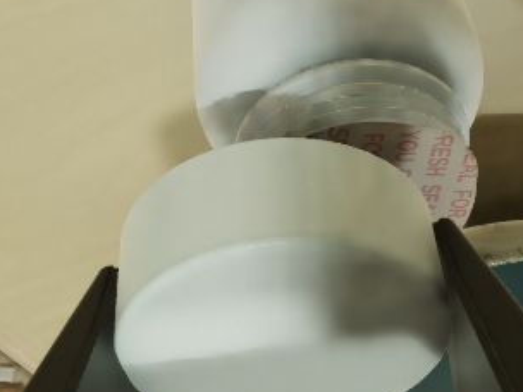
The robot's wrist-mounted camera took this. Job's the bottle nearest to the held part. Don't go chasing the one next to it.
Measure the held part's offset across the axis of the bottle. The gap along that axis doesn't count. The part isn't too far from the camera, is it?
No, it isn't.
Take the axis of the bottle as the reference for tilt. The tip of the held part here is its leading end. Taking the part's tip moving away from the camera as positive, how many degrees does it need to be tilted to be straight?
-2°
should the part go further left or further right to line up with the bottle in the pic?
further right
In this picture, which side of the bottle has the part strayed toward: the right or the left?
It has strayed toward the left.
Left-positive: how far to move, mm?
-13.5 mm
